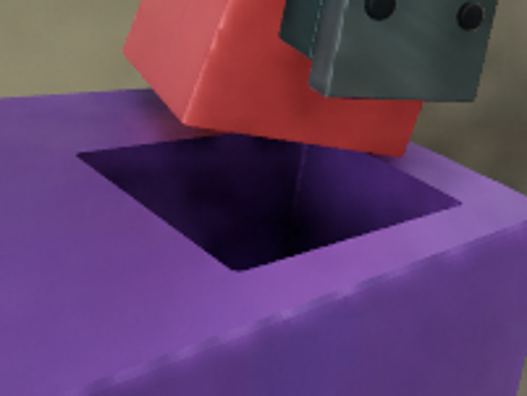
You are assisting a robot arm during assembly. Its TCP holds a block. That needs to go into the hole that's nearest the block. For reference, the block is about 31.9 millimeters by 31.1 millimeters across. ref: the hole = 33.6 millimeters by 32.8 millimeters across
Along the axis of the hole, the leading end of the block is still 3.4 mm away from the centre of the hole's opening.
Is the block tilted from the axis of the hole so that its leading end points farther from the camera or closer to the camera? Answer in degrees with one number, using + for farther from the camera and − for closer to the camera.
-4
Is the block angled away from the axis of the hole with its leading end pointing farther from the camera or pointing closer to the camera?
closer
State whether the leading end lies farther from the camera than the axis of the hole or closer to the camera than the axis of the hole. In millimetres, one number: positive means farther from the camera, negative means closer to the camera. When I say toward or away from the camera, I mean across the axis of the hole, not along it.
19
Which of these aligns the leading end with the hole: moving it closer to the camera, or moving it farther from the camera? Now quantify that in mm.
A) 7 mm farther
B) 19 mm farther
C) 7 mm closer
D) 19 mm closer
D
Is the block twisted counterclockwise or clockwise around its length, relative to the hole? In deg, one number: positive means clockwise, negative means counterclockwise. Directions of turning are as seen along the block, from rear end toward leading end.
14
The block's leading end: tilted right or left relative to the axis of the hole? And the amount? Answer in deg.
left, 10°
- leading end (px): [262, 105]
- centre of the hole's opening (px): [280, 180]
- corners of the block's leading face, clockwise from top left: [119, 51], [315, 91], [405, 158], [182, 125]
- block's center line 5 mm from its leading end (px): [274, 73]
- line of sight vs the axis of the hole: 68°
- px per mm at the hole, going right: 8.5
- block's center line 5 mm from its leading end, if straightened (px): [268, 72]
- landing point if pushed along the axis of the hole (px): [258, 127]
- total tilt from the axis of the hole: 11°
